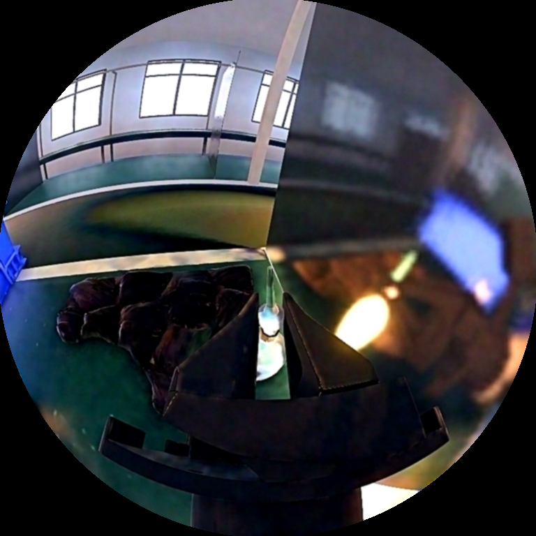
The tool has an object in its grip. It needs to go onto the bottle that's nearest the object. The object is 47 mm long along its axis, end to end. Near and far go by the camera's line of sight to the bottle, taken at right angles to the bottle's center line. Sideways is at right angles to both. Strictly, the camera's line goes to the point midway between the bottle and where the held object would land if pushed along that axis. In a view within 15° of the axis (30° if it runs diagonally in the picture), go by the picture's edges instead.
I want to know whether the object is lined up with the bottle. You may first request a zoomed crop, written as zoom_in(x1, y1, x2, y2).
zoom_in(220, 280, 320, 380)
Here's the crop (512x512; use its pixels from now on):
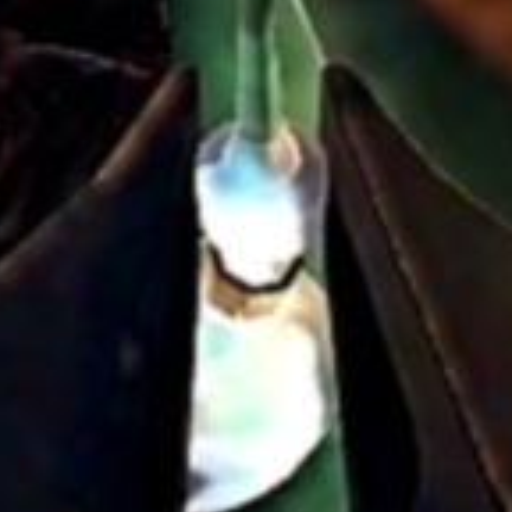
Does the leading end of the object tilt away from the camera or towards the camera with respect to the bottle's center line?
away
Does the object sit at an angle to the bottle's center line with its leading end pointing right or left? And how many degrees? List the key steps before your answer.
Leading end at (262, 209)
30 mm back along its center line: (258, 58)
If it were straight, that would be at (332, 60)
The difference has a component of 67.4 px left
At about 9.87 px/mm, that's 67.4 / 9.87 = 6.8 mm
Its upper end leans asin(6.8 / 30) = 13° that way, so its leading end points right
So: 13° right
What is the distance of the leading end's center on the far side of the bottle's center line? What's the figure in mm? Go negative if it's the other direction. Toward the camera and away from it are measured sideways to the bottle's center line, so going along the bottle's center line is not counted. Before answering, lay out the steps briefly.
Leading end at (262, 209), bottle at (256, 252)
Gap along the axis ≈ 2.3 mm
Pushed straight on, it lands at (258, 218)
Its miss has a component of 30.9 px away from the camera
Scale that way ≈ 6.69 px/mm
Offset = 30.9 / 6.69 = 4.6 mm
So: 4.6
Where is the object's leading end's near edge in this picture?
(237, 263)
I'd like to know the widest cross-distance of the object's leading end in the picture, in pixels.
130
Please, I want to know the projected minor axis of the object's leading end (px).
111
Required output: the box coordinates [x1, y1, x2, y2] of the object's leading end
[197, 155, 327, 267]
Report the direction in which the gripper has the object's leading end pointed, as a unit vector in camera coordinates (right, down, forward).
[0.03, 0.72, 0.69]
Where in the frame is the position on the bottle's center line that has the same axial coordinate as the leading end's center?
(260, 243)
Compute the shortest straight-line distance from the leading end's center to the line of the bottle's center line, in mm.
4.9
